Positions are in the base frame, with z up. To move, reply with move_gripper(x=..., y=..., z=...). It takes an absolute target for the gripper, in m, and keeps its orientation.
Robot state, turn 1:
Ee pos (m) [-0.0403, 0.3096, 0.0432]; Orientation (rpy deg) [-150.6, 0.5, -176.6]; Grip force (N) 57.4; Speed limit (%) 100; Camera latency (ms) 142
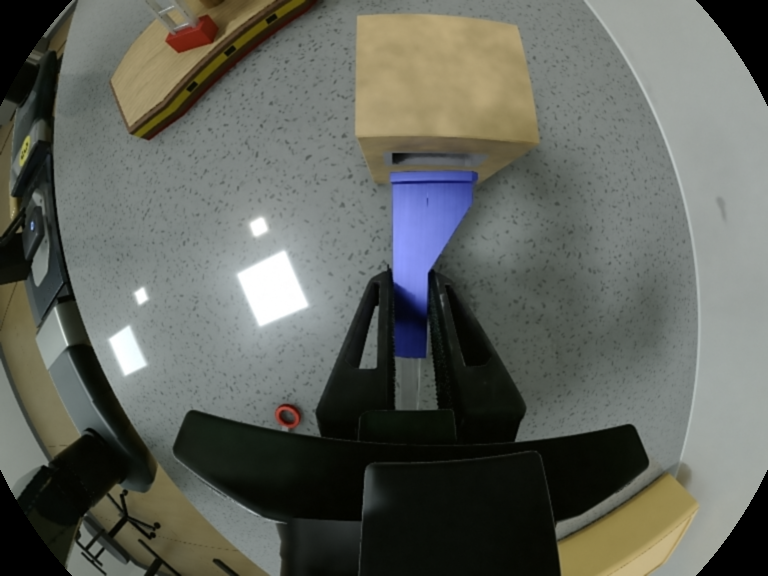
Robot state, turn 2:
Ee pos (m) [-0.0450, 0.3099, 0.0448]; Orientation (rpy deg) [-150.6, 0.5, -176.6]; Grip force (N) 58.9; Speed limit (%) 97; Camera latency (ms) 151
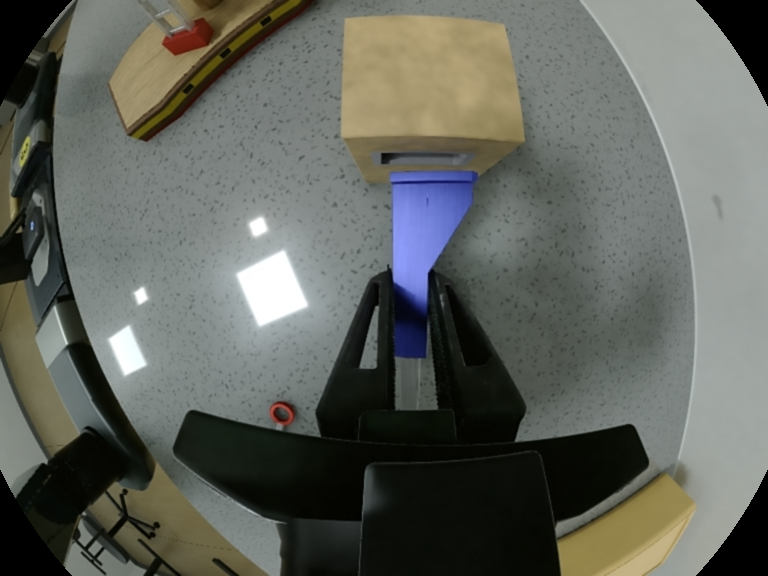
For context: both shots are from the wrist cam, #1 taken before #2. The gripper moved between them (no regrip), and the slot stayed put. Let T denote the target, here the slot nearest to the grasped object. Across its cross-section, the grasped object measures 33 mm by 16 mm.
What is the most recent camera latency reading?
151 ms

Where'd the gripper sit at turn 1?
[-0.0403, 0.3096, 0.0432]
